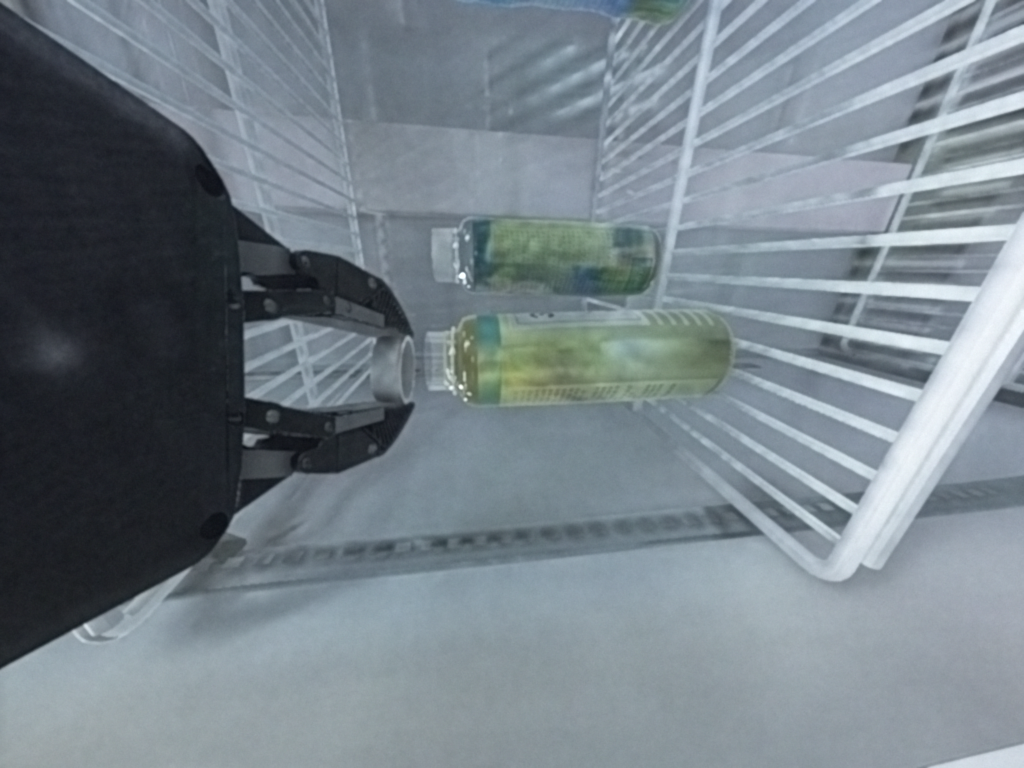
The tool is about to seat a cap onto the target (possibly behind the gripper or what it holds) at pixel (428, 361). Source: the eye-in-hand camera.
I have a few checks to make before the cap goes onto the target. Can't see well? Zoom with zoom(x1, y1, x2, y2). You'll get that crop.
zoom(360, 320, 480, 440)
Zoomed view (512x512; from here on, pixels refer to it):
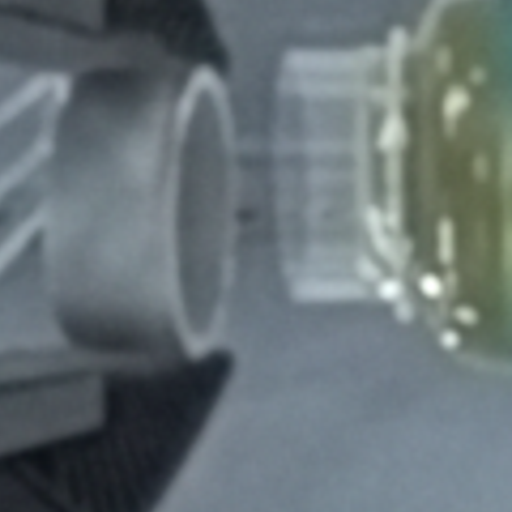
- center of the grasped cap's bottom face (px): [206, 213]
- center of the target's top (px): [292, 177]
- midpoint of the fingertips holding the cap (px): [148, 211]
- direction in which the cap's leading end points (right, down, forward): [0.99, 0.03, 0.13]
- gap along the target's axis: 12.2 mm
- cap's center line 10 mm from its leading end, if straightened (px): [130, 215]
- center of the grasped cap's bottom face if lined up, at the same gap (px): [200, 178]
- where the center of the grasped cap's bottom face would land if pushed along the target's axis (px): [296, 211]
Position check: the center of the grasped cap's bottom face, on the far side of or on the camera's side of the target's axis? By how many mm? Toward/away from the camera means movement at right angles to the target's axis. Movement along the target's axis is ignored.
Hard to tell from this view: probably between 11.0 mm to the camera's side and 7.0 mm to the far side. I'd look again from closer, or from another side.
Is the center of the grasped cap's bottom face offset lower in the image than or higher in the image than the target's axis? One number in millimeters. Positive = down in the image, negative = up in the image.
4.8
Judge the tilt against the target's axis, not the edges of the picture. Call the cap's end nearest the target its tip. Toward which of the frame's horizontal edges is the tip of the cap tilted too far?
Toward the bottom edge
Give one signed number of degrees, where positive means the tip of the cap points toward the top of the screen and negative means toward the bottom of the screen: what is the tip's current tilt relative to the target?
-3
